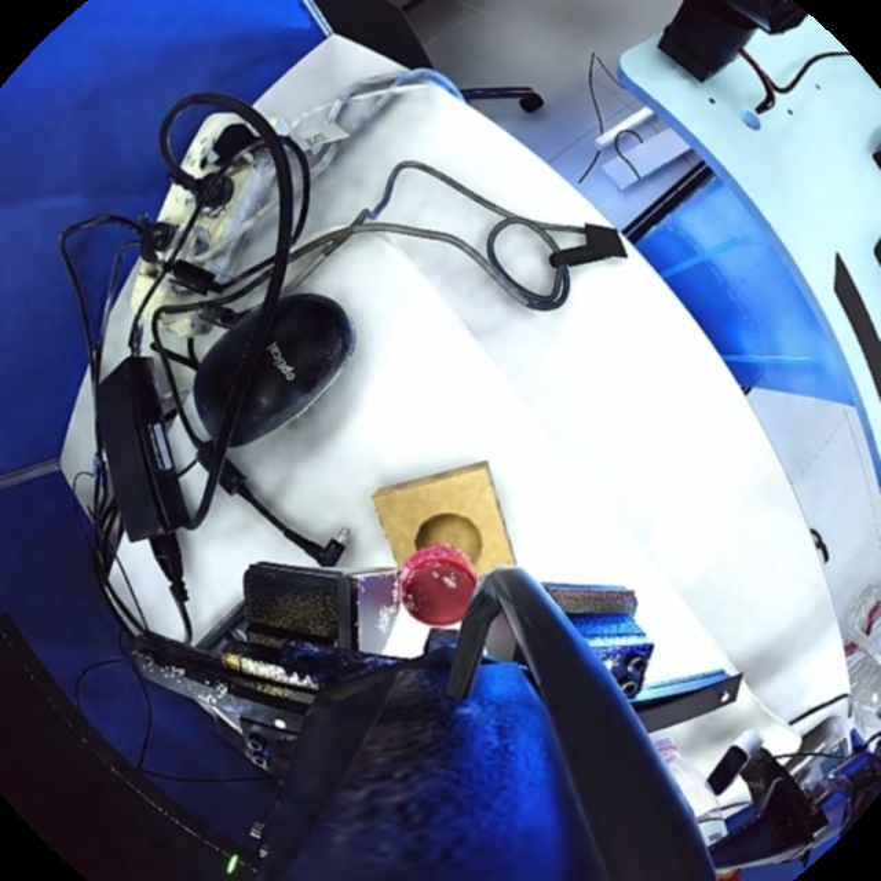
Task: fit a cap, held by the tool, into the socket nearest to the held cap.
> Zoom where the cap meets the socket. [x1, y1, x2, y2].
[340, 460, 520, 640]
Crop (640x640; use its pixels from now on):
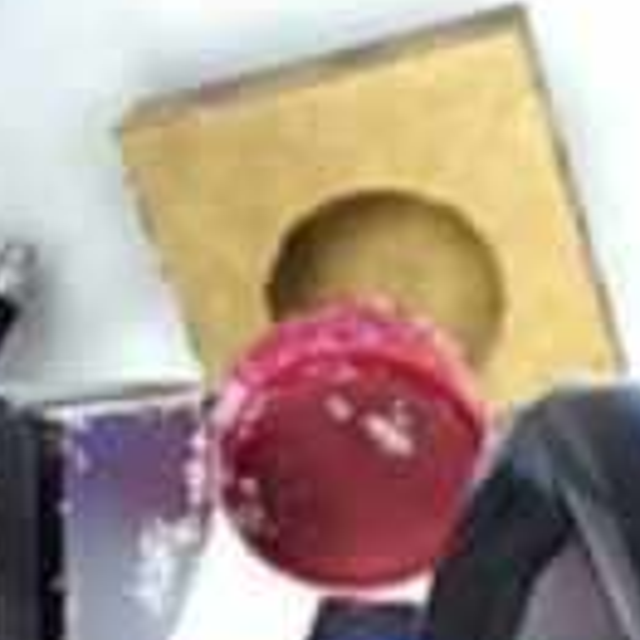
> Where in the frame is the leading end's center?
(348, 414)
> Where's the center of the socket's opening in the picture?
(386, 300)
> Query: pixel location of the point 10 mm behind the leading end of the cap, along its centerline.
(348, 445)
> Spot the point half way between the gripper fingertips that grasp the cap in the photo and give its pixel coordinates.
(356, 425)
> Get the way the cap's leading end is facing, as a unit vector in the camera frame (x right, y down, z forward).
[0.00, -0.04, 1.00]
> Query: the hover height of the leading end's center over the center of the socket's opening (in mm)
31.6 mm
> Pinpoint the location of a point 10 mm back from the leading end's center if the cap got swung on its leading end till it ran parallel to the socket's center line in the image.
(335, 457)
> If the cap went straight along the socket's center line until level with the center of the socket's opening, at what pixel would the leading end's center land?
(382, 301)
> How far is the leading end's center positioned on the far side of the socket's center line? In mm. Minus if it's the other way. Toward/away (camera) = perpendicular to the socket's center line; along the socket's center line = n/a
0.4
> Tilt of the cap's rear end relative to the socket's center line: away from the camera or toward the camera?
toward
